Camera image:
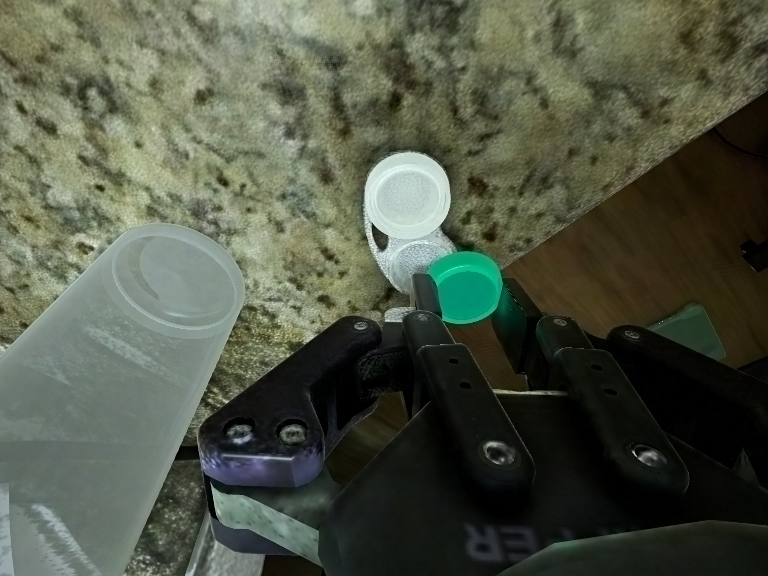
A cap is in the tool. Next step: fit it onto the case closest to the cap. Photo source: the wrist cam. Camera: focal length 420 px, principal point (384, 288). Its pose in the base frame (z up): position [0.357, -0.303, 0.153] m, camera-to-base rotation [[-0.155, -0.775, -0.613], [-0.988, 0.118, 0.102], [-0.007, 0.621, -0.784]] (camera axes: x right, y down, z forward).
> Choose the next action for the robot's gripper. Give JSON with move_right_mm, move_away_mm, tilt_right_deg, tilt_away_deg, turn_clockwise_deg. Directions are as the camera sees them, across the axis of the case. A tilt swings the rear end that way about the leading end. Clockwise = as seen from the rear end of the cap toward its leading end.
{"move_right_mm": -15.4, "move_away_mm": -6.5, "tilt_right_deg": 0, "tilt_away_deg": 0, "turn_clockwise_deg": 0}

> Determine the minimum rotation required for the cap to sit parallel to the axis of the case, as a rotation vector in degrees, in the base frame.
[0, 0, 0]

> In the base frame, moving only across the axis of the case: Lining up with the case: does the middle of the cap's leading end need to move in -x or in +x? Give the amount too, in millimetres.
+x, 5.6 mm

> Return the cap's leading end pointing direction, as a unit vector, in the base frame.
[0.00, 0.00, -1.00]

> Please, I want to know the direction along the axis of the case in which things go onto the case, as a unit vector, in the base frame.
[0.00, 0.00, -1.00]

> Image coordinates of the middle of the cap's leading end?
(461, 283)

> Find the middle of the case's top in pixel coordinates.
(420, 270)

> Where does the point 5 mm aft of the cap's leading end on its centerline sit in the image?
(463, 290)

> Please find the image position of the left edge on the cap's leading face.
(423, 289)

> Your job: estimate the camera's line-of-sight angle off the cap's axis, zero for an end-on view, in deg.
38.7°

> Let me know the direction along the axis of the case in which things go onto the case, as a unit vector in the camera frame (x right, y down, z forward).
[0.01, -0.62, 0.78]

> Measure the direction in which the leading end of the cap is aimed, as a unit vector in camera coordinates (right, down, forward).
[0.00, -0.62, 0.79]

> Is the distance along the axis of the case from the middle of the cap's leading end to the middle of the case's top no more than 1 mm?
No

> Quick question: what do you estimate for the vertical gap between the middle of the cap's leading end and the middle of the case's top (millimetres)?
4.6 mm

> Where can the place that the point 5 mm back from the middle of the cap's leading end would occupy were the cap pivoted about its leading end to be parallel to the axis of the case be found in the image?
(463, 291)

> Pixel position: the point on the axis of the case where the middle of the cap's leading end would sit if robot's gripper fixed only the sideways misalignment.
(421, 277)

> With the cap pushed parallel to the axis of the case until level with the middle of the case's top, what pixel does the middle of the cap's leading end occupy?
(460, 276)
